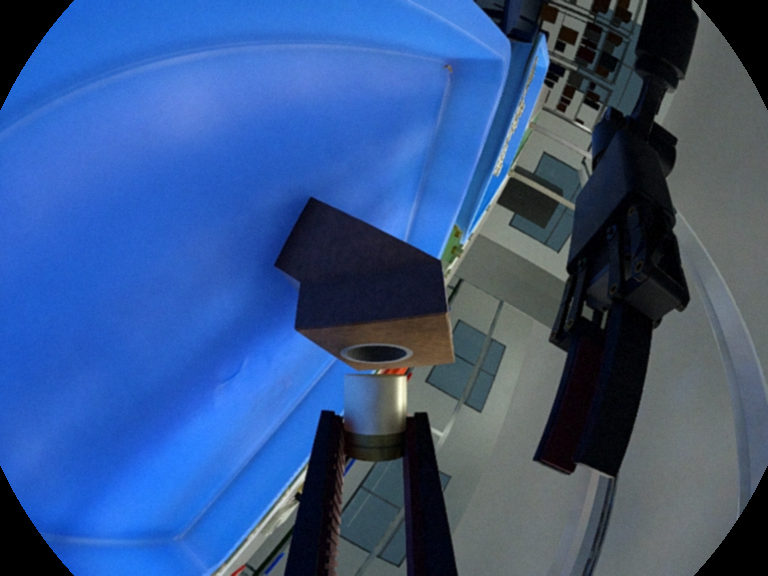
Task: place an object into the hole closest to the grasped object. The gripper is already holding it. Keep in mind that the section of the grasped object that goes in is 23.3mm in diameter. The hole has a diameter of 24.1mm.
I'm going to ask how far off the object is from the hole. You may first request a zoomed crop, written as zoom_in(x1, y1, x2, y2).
zoom_in(280, 310, 470, 500)
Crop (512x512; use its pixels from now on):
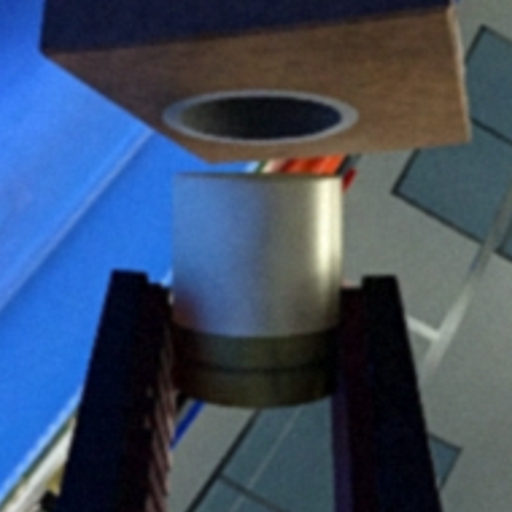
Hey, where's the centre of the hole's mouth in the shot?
[260, 120]
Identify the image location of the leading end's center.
[257, 174]
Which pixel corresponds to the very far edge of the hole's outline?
[260, 140]
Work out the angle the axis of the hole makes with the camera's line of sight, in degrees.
74°
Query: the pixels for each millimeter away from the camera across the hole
1.8
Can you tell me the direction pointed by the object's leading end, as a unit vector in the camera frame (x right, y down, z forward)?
[0.00, -0.96, 0.26]
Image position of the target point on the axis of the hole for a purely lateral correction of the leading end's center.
[260, 182]
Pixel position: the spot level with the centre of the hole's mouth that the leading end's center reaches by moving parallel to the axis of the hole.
[257, 109]
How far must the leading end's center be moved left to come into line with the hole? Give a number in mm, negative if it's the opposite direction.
0
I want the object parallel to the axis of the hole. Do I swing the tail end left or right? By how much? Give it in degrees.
0°
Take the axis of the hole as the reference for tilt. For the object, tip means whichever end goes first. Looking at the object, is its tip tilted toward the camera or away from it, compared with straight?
toward
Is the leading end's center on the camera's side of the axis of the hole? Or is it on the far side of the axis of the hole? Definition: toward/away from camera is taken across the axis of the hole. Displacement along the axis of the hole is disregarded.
Camera's side
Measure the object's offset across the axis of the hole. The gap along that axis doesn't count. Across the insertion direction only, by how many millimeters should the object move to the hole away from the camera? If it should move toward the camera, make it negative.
+6 mm
